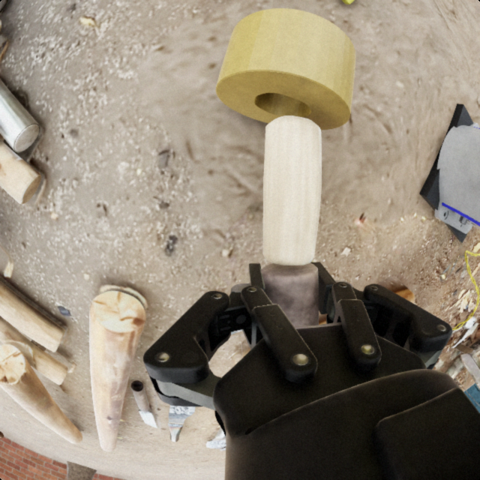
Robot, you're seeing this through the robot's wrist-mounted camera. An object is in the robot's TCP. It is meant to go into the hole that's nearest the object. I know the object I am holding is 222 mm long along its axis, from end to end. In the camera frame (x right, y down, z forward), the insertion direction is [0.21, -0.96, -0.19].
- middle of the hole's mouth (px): (282, 106)
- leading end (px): (291, 123)
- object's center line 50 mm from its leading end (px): (293, 196)
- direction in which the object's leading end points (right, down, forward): [0.00, -0.99, -0.11]
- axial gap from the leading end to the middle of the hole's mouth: 13.4 mm
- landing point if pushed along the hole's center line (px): (294, 106)
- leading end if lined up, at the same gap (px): (278, 123)
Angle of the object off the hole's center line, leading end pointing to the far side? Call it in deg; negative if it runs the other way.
3.5
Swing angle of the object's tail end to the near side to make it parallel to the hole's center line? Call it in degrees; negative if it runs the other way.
-3.5
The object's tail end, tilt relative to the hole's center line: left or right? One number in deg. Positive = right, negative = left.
12.6
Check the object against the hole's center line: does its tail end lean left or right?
right
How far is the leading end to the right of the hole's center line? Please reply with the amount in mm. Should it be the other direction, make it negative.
8.4
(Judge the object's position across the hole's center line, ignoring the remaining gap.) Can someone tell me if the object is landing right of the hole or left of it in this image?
It's landing right of it.
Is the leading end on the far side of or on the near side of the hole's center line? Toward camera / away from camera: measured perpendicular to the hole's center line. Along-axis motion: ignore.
near side
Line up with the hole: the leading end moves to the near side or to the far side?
far side
